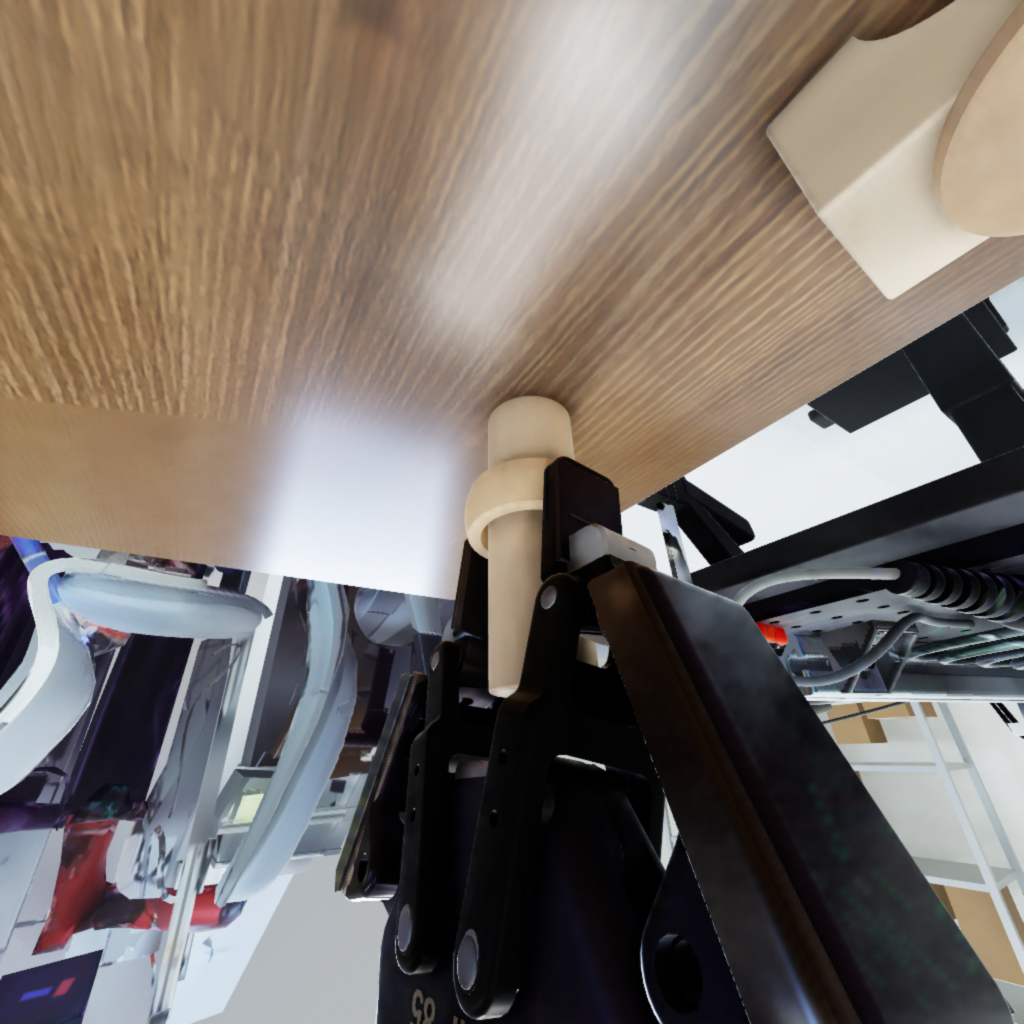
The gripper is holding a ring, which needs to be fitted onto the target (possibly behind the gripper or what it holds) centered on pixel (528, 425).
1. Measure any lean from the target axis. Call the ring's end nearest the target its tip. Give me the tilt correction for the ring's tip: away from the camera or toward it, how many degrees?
Toward the camera, 5°
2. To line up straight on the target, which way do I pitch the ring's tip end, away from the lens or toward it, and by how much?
Toward the lens, 5°
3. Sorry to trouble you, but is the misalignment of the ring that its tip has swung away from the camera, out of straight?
Yes
